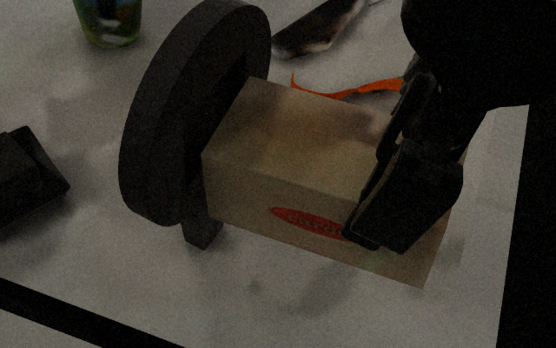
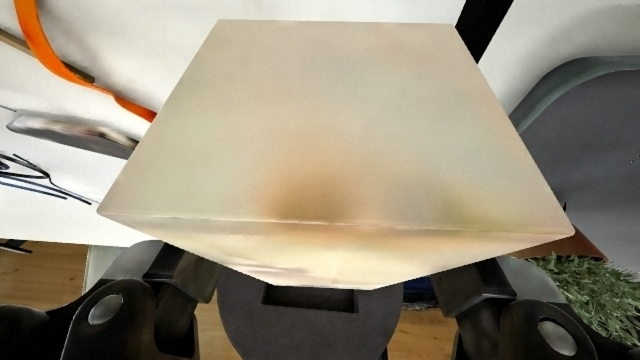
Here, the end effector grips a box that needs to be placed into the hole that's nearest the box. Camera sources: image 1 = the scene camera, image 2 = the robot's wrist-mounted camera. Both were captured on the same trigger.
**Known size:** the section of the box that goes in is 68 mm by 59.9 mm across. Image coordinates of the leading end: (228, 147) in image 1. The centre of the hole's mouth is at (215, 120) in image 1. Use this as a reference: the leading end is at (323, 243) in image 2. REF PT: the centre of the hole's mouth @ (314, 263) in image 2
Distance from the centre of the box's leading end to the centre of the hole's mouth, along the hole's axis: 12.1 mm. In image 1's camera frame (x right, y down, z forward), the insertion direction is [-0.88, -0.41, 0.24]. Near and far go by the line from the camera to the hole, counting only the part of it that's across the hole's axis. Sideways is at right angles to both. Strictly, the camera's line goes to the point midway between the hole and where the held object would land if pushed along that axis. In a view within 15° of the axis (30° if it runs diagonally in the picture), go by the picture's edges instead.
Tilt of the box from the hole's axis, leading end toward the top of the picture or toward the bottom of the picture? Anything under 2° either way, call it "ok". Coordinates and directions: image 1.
Down
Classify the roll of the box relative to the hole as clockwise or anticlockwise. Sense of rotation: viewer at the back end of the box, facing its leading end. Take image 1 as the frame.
Anticlockwise
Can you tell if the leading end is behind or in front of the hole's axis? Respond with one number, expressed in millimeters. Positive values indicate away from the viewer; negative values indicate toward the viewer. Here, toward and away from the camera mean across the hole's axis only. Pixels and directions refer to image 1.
6
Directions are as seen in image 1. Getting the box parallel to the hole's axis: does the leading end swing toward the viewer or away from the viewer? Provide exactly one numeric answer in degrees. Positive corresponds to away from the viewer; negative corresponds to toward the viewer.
1.2
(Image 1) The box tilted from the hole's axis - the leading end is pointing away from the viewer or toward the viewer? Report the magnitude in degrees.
Toward, 1.2°
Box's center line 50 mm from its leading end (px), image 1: (305, 170)
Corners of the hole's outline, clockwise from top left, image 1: (246, 49), (242, 120), (185, 189), (182, 119)
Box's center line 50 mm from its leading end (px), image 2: (325, 221)
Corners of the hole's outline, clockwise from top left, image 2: (277, 221), (356, 231), (358, 313), (260, 304)
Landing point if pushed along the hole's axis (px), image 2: (322, 248)
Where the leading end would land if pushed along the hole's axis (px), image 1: (211, 139)
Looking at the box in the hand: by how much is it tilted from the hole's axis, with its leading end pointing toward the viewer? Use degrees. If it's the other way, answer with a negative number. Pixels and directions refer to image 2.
-5.6
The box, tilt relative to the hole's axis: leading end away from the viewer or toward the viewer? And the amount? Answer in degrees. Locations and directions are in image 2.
Away, 5.6°
